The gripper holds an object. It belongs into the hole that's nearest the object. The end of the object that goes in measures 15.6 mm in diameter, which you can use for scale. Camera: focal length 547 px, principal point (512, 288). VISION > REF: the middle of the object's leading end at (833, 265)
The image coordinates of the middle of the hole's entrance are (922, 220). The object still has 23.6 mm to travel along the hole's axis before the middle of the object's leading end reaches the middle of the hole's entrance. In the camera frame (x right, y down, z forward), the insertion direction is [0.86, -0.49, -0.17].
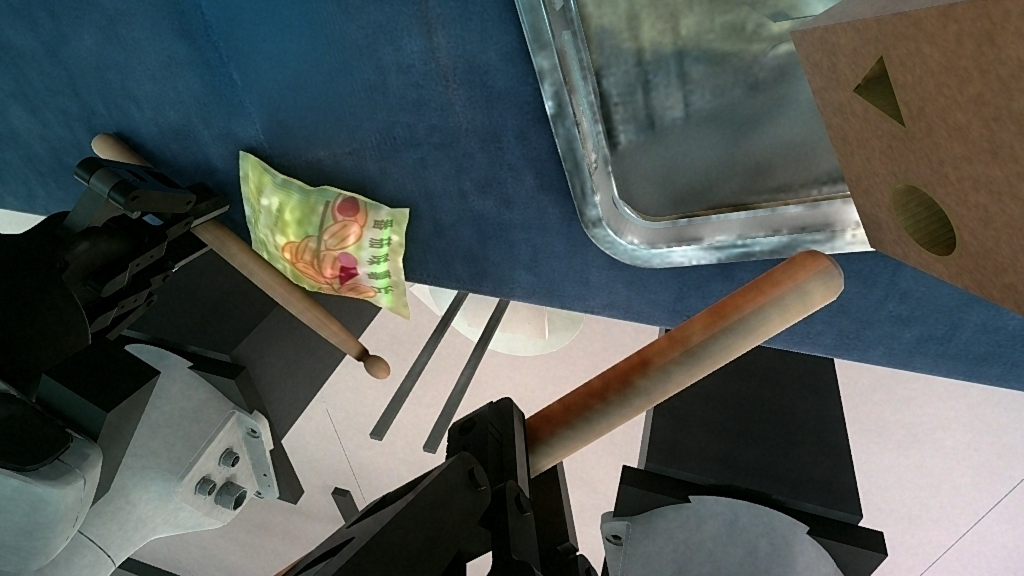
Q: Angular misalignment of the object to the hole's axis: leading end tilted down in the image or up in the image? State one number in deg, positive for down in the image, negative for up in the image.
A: -4
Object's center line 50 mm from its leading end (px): (673, 361)
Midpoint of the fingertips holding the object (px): (509, 454)
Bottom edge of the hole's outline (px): (948, 255)
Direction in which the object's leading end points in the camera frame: [0.83, -0.54, -0.15]

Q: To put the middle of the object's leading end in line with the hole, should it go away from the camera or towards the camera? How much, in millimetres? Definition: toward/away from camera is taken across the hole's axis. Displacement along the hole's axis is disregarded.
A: Towards, 2 mm

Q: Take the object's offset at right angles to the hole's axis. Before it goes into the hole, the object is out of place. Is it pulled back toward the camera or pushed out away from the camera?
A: Pushed out
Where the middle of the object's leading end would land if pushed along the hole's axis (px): (918, 221)
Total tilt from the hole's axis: 4°
